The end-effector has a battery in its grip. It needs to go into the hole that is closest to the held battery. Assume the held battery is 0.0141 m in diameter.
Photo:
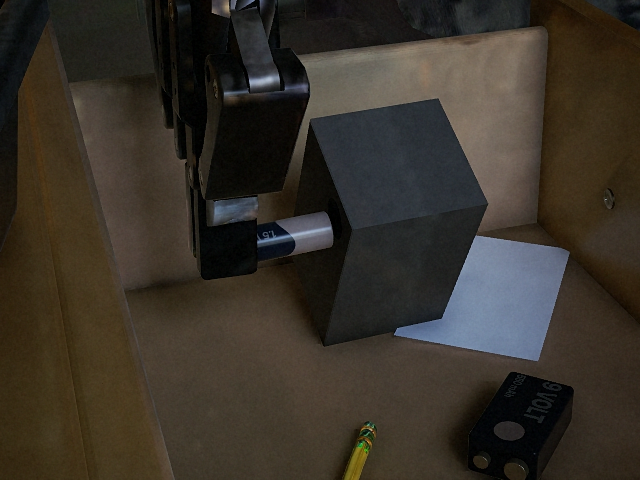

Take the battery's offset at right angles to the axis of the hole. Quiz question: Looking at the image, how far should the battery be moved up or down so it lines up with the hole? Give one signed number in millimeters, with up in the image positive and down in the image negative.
+3 mm
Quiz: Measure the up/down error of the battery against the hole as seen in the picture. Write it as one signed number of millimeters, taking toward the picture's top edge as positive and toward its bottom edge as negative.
-3 mm
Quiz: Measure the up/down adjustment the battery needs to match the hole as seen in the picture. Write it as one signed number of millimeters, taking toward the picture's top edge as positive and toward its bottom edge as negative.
+3 mm
